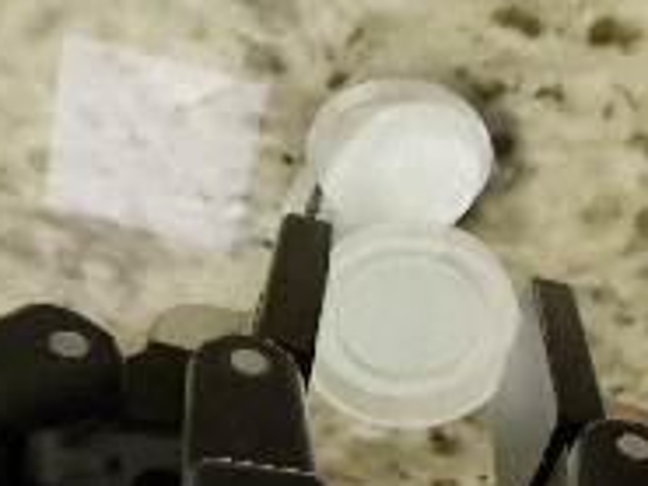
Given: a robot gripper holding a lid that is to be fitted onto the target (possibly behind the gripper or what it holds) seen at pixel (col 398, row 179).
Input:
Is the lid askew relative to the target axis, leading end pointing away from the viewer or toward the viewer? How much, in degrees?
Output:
Away, 10°
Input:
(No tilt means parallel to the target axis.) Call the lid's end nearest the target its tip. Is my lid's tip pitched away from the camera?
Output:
Yes.
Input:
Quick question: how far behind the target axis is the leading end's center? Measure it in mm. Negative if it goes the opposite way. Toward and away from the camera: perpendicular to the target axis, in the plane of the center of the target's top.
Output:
3
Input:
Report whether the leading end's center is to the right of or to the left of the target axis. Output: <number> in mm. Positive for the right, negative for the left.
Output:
2
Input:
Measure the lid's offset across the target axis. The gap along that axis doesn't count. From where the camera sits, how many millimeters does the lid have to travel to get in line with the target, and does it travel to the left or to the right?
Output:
2 mm, to the left
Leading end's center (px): (408, 312)
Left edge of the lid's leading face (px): (300, 310)
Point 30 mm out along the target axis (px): (396, 292)
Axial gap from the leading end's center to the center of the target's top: 31 mm
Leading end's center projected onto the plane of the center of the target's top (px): (408, 193)
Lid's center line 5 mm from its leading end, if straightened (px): (408, 334)
